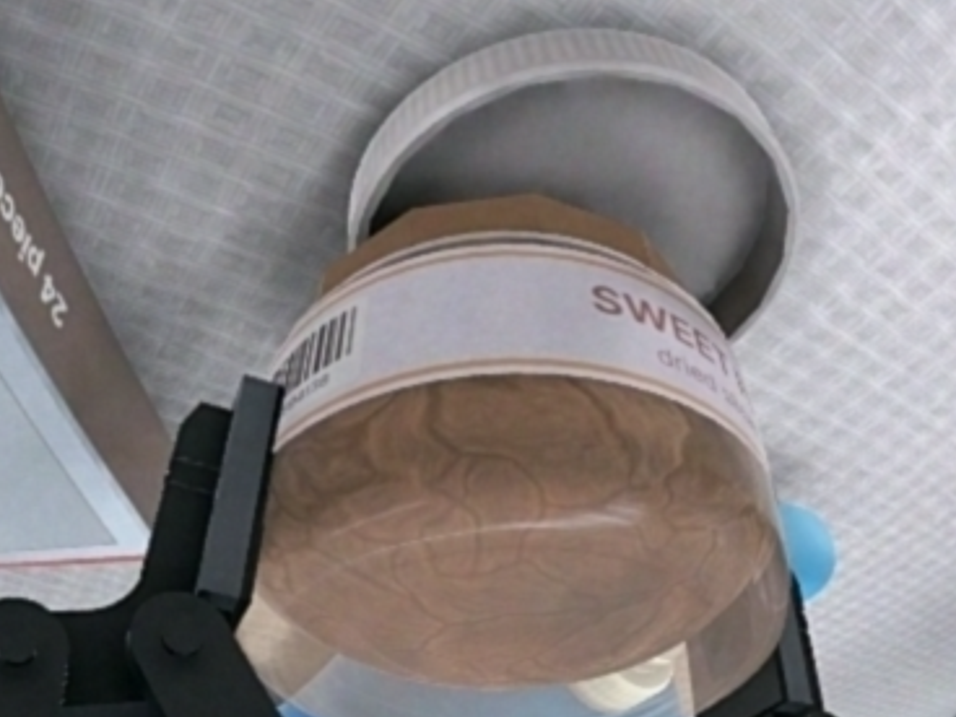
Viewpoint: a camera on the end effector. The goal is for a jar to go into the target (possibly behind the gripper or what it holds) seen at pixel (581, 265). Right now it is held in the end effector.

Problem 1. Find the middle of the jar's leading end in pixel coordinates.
(501, 364)
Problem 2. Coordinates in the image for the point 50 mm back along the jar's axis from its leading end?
(511, 593)
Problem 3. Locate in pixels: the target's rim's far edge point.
(599, 401)
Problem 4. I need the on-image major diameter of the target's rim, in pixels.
427 px
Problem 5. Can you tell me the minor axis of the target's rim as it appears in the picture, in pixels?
322 px
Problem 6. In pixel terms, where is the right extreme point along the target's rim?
(788, 229)
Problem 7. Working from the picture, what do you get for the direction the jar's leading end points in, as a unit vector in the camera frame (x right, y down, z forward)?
[0.01, -0.69, 0.72]
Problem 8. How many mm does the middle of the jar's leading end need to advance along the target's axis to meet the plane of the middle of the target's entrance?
5.6 mm
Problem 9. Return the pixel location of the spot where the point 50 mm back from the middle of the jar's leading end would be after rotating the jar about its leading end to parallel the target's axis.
(531, 602)
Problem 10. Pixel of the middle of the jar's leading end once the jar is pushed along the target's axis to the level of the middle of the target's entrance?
(498, 342)
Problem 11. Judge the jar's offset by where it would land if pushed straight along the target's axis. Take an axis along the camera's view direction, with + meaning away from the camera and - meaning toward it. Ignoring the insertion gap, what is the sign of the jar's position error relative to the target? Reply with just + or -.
+
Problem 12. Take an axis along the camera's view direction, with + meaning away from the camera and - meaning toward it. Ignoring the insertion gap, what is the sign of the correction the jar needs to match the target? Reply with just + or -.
-
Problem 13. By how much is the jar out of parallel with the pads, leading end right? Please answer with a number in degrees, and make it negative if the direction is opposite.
0
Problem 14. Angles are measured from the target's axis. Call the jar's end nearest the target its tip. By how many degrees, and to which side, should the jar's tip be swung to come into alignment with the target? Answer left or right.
3 degrees, left
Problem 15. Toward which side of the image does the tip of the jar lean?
Right
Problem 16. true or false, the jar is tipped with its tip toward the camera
false
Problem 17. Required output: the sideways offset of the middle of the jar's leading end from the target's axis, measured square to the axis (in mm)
23.8 mm
